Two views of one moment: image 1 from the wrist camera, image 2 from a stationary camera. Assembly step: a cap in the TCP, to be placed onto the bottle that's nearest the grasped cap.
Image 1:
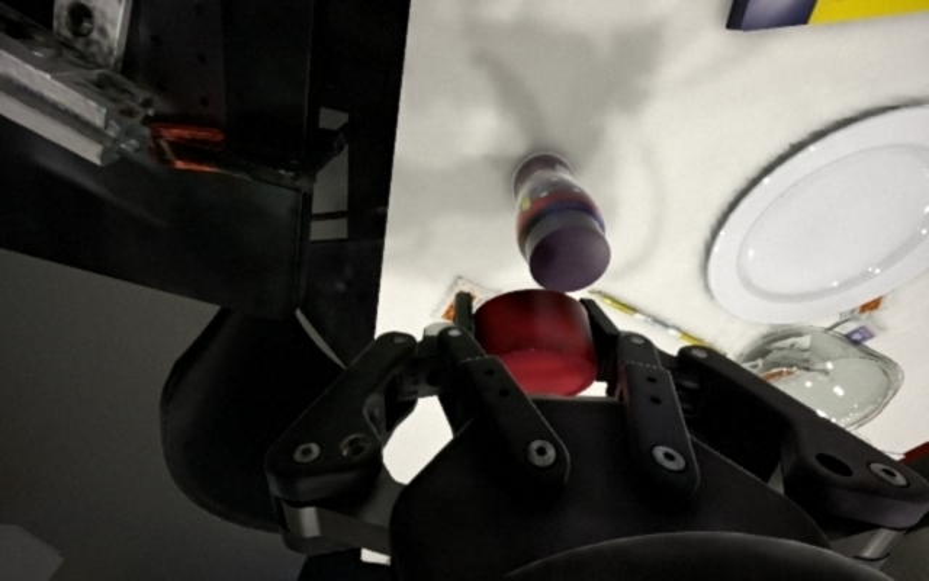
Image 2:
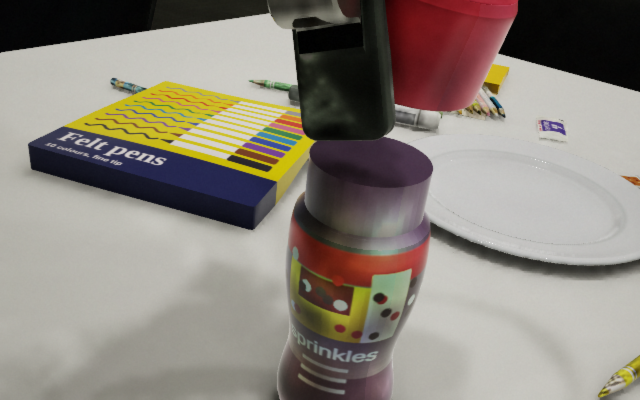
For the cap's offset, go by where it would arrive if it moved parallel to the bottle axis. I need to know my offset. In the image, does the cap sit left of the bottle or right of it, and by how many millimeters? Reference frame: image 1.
Left of it, 26.8 mm
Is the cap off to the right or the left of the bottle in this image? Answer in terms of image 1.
The left
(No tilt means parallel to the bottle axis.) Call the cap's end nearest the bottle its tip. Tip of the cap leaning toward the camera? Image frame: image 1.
Yes
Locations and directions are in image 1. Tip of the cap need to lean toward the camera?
No
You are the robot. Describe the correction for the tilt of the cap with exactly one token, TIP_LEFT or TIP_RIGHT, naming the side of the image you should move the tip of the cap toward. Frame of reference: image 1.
TIP_LEFT
